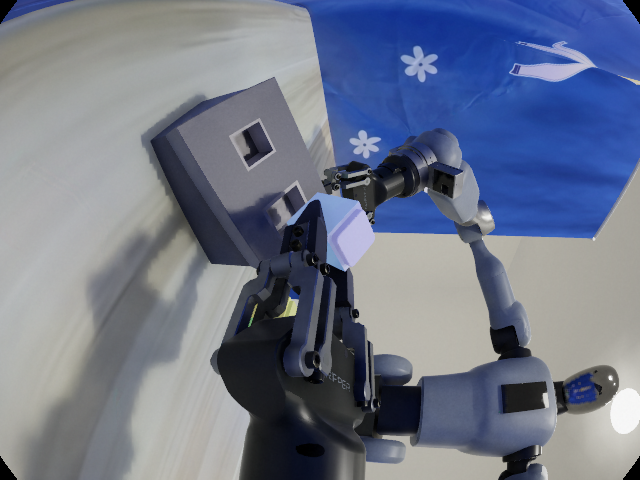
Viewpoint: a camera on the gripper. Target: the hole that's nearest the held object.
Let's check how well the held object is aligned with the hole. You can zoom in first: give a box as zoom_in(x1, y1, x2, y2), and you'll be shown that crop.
zoom_in(250, 130, 410, 290)
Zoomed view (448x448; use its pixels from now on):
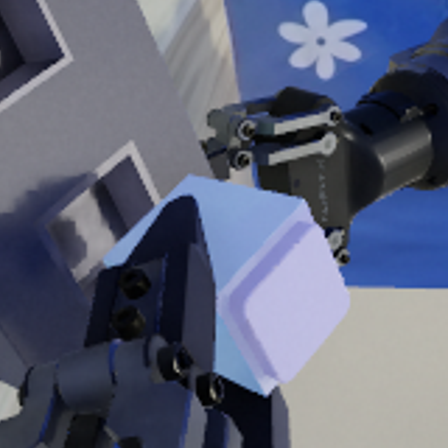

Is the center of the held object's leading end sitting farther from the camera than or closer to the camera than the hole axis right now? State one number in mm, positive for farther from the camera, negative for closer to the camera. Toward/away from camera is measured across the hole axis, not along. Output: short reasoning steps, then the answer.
Leading end at x=174, y=261, hole at x=114, y=237
Gap along the axis ≈ 22.6 mm
Pushed straight in, it lands at x=117, y=250
Its miss has a component of 5.5 px farther from the camera
Scale that way ≈ 2.82 px/mm
Offset = 5.5 / 2.82 = 2.0 mm
=> 2.0

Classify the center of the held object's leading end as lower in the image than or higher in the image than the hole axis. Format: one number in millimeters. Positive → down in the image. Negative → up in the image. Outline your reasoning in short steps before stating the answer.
Leading end at x=174, y=261, hole at x=114, y=237
Gap along the axis ≈ 22.6 mm
Pushed straight in, it lands at x=117, y=250
Its miss has a component of 12.3 px down in the image
Scale that way ≈ 3.67 px/mm
Offset = 12.3 / 3.67 = 3.4 mm
=> 3.4

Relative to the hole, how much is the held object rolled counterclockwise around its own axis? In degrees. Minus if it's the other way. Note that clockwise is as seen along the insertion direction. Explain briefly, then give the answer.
Across its leading end, its midline runs from x=132, y=304 to x=214, y=220
Matched to the hole, that would run from x=129, y=300 to x=216, y=225
So it's rolled about 5° counterclockwise
=> 5

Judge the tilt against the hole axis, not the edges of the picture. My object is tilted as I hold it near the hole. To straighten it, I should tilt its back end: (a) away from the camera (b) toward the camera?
a

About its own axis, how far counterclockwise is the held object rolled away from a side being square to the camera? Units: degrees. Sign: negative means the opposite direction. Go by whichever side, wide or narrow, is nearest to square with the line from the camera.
-32

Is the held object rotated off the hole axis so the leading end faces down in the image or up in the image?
up

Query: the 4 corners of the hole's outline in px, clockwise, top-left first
x=44, y=226, x=129, y=153, x=175, y=248, x=100, y=322

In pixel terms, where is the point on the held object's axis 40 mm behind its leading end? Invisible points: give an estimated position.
x=291, y=302

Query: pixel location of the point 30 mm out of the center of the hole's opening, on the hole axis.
x=192, y=250

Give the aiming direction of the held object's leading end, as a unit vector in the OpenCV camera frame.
[-0.65, -0.26, 0.72]
